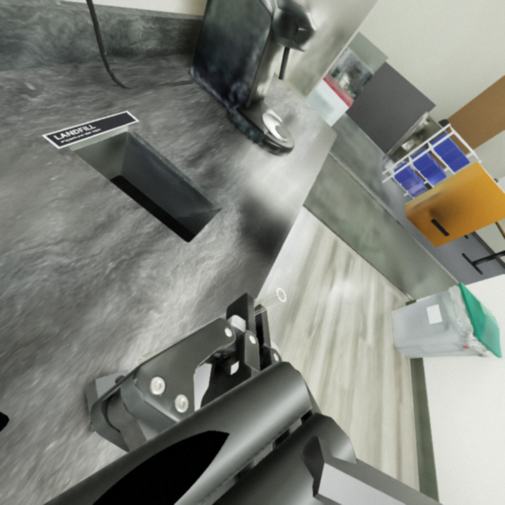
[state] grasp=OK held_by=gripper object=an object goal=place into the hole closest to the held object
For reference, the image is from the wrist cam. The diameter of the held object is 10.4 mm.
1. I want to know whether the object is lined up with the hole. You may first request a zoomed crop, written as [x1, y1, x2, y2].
[70, 320, 170, 420]
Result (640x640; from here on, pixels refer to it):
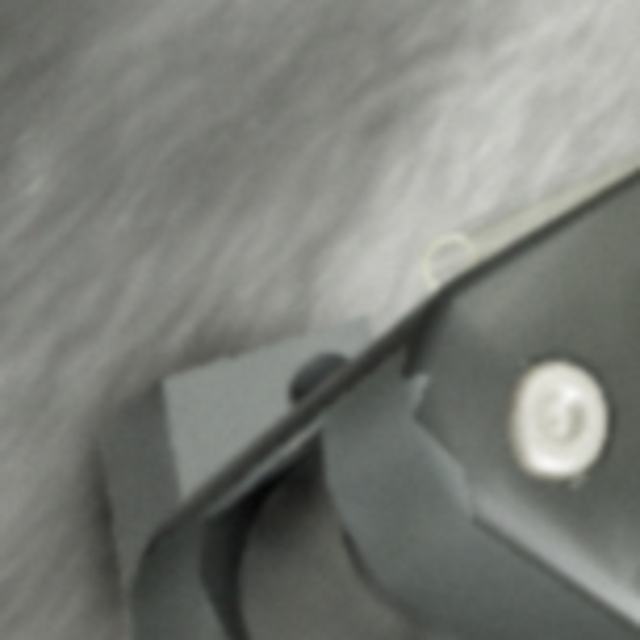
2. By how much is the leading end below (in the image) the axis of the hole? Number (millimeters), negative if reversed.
-10
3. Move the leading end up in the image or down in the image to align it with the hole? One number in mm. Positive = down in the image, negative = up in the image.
10
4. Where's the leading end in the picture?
[449, 264]
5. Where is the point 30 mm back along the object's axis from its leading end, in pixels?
[531, 225]
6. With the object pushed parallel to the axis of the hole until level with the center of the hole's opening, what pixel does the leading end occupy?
[362, 340]
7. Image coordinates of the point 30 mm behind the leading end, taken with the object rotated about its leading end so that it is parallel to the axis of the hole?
[532, 193]
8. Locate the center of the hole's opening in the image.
[325, 388]
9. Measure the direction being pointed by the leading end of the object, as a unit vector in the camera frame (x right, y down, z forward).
[-0.71, 0.46, 0.53]
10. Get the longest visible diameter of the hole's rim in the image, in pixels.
76 px
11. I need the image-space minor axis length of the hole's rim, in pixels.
66 px
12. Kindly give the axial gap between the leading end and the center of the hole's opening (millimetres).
35 mm
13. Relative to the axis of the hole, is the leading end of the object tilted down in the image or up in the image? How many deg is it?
up, 9.3°
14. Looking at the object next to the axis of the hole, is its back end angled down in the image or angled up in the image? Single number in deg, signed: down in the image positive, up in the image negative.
9.3
